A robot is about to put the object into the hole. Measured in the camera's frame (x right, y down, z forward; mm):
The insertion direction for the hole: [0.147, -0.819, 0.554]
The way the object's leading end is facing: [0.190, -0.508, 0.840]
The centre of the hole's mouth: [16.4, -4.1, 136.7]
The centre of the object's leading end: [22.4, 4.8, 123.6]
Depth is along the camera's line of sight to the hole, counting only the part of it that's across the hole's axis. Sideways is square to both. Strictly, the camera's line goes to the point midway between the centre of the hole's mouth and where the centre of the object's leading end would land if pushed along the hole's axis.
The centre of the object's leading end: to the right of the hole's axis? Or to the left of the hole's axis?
Right
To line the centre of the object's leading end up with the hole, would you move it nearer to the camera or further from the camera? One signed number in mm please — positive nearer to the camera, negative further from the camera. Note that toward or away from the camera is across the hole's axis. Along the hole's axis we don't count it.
-5.2
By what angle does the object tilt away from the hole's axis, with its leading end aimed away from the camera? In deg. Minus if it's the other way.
25
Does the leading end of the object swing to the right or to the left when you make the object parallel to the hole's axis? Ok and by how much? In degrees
1 degree left
